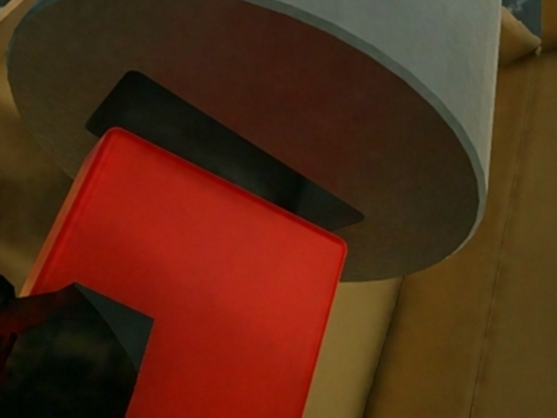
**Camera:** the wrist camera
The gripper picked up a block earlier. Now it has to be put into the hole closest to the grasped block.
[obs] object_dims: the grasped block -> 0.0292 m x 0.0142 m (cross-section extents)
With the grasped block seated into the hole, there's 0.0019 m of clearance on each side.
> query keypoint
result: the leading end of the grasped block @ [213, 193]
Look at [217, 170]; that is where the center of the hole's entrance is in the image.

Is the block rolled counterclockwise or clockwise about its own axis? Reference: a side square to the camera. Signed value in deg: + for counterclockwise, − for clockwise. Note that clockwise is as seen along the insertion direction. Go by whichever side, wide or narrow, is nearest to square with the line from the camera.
-17
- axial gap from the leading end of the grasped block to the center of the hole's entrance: 4.5 mm
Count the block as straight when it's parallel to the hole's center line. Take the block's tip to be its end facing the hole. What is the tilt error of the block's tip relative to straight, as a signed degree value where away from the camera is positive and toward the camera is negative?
-10°
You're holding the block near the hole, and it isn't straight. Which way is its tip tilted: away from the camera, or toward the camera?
toward
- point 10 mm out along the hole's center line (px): [189, 241]
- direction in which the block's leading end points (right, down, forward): [0.37, -0.85, 0.38]
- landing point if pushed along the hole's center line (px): [225, 161]
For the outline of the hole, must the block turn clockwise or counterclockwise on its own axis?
clockwise
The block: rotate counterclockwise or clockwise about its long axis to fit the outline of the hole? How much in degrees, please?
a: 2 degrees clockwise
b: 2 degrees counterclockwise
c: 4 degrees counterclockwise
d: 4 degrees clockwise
d
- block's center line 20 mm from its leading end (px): [146, 370]
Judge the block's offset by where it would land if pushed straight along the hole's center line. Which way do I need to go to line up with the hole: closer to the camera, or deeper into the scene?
Deeper into the scene.
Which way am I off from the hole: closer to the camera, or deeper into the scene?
Closer to the camera.
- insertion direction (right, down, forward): [0.36, -0.77, 0.53]
